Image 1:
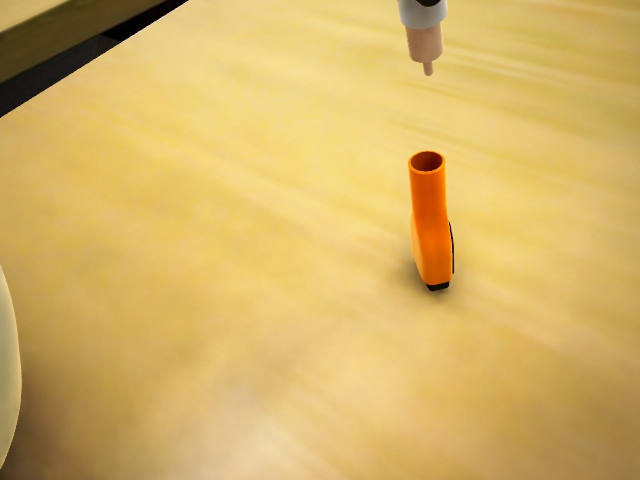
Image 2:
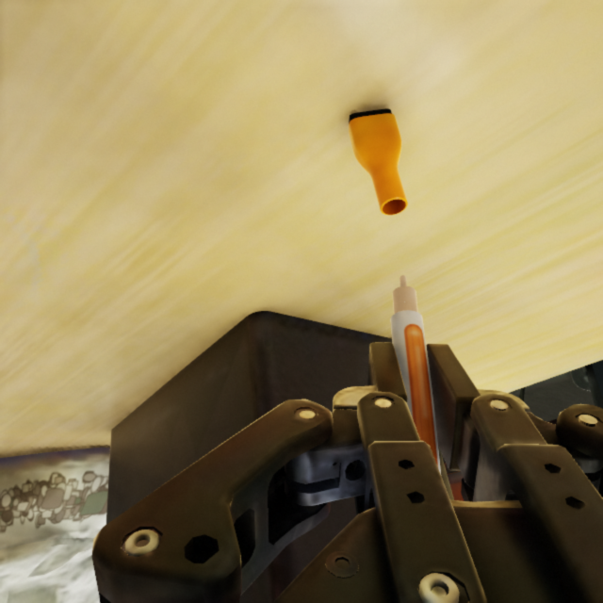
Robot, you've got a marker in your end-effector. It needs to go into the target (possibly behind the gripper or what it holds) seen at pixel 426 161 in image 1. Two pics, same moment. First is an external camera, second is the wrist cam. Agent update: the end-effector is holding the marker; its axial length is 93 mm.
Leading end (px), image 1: (429, 75)
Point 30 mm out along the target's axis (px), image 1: (421, 65)
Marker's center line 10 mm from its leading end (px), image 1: (424, 41)
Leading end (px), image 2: (402, 275)
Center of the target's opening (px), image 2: (394, 207)
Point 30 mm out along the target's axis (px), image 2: (412, 275)
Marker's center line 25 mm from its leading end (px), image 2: (408, 337)
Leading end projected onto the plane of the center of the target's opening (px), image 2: (385, 209)
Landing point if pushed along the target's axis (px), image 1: (433, 167)
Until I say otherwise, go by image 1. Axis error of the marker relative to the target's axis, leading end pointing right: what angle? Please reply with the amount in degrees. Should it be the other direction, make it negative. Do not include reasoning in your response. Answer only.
+3.9
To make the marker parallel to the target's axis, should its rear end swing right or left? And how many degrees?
3.9 degrees right
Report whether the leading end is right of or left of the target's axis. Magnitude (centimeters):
0.18 cm right
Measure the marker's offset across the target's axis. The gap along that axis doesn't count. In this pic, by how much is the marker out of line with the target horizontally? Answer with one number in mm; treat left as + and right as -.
-1.8 mm
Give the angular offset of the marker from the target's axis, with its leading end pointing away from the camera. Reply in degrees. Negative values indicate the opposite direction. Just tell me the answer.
+10.8
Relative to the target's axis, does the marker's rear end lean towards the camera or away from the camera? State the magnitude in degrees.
10.8 degrees towards
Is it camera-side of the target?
Yes.
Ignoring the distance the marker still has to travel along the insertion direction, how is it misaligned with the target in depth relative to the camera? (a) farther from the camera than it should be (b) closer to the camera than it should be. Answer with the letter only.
b
